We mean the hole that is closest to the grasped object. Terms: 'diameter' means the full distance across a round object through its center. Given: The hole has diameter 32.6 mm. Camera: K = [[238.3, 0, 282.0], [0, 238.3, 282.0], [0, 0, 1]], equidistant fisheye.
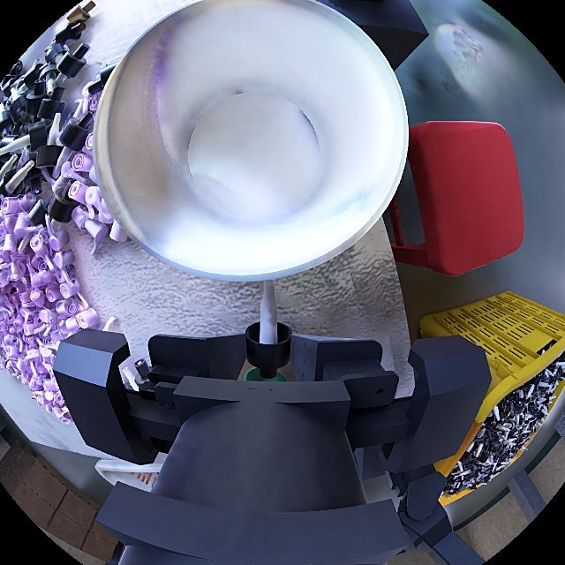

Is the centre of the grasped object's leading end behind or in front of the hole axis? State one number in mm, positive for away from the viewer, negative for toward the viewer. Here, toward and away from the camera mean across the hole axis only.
-2
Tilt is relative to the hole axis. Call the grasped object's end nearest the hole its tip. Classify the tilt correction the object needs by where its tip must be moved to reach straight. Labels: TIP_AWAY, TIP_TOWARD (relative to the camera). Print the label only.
TIP_TOWARD
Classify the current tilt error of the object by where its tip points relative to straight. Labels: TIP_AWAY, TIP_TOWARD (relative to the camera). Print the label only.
TIP_AWAY
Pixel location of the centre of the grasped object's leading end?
[268, 372]
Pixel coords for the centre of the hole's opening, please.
[267, 381]
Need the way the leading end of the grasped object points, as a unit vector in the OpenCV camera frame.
[-0.04, 0.94, 0.33]
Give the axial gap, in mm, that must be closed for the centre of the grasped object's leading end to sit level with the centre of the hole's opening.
10 mm
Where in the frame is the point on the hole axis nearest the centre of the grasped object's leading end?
[270, 371]
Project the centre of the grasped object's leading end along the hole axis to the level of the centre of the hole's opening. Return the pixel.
[265, 382]
